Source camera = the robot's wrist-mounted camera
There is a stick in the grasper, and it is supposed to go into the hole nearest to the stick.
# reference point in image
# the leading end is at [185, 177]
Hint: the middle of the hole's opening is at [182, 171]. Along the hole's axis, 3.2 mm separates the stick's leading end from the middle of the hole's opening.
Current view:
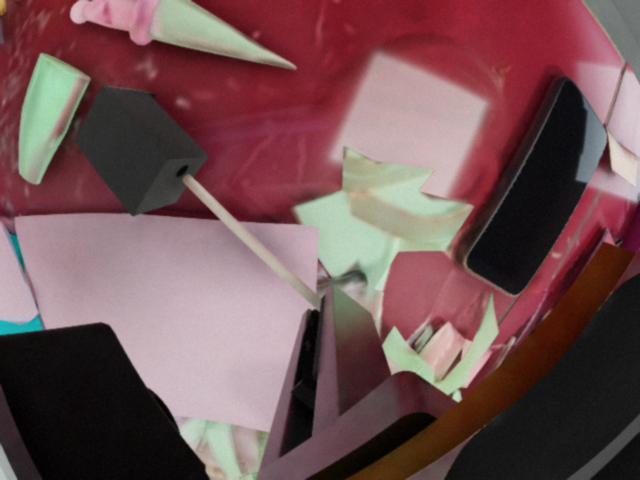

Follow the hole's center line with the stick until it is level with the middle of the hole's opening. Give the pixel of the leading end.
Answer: [181, 172]
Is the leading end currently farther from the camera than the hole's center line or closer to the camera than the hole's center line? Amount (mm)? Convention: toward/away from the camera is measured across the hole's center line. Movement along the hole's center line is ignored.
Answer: 0.3 mm farther
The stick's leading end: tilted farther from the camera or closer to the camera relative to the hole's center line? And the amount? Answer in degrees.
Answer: 9° farther
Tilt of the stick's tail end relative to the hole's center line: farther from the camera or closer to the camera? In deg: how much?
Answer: 9° closer
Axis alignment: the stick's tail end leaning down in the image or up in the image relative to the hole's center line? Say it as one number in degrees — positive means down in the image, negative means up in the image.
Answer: -1
